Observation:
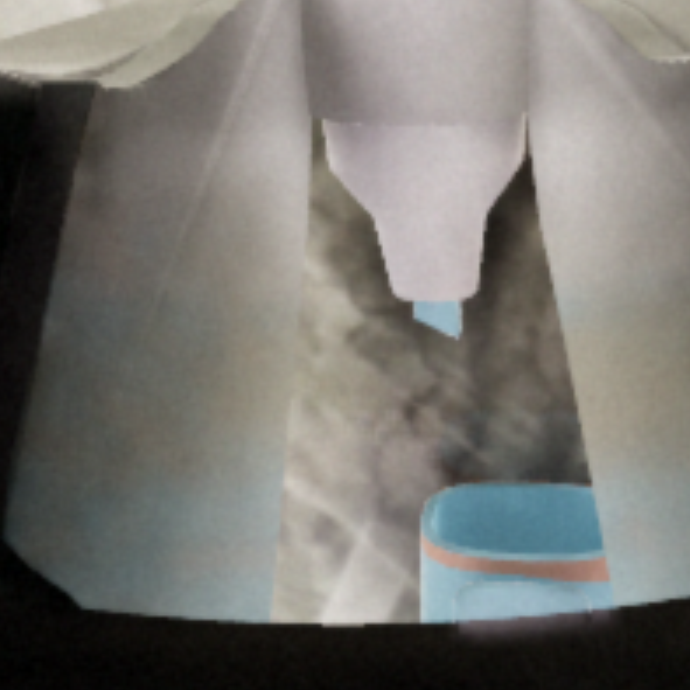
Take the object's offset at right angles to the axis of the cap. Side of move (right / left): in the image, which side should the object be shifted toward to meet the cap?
Right
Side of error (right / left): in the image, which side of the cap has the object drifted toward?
Left
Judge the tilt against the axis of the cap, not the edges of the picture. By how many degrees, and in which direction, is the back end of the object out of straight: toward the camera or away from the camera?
8°, toward the camera
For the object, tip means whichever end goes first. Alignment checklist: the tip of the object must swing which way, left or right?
left
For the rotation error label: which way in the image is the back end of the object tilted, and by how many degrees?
Left, 3°
